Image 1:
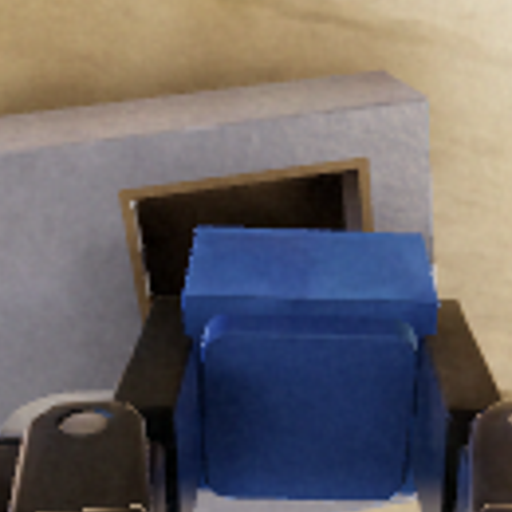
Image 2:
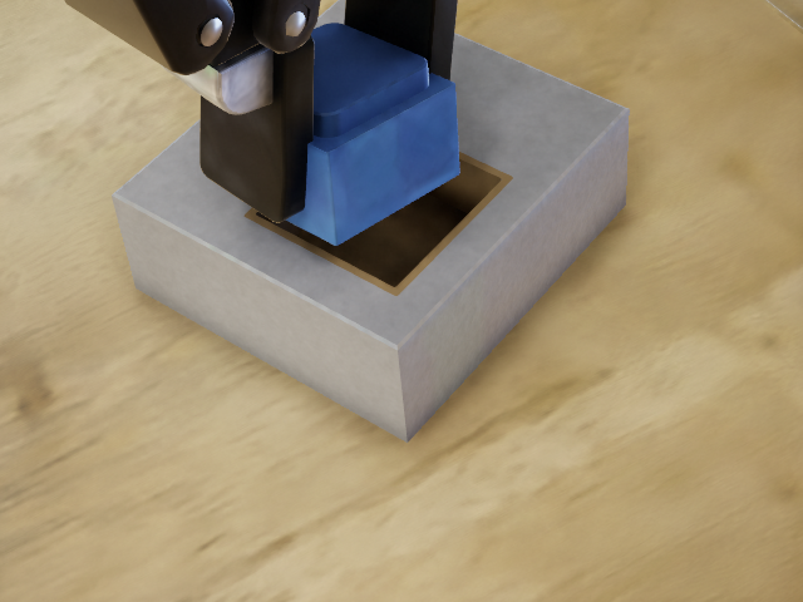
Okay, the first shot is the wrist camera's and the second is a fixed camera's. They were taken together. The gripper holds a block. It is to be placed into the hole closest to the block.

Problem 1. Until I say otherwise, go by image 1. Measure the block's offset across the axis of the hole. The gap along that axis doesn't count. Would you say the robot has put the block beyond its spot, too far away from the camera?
Yes

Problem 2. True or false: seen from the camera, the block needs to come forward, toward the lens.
True

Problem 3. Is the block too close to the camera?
No.

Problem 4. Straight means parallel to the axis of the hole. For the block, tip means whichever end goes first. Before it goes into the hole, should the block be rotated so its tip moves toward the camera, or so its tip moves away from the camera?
It should be rotated so its tip moves away from the camera.

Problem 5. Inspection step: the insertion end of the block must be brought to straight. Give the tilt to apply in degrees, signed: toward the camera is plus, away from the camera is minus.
-5°

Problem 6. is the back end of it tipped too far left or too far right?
left

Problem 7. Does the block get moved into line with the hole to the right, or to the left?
left

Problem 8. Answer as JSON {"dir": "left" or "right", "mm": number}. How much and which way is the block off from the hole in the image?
{"dir": "right", "mm": 4.4}

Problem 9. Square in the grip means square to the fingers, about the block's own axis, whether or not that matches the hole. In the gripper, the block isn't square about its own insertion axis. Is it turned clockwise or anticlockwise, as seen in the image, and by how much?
clockwise, 2°

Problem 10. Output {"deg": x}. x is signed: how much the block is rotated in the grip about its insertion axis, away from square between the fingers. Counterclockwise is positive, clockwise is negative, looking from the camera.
{"deg": -2}

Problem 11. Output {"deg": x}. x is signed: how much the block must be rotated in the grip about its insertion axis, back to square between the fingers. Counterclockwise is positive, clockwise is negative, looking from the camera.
{"deg": 2}

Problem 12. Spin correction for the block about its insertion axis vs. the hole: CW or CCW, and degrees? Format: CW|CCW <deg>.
CCW 7
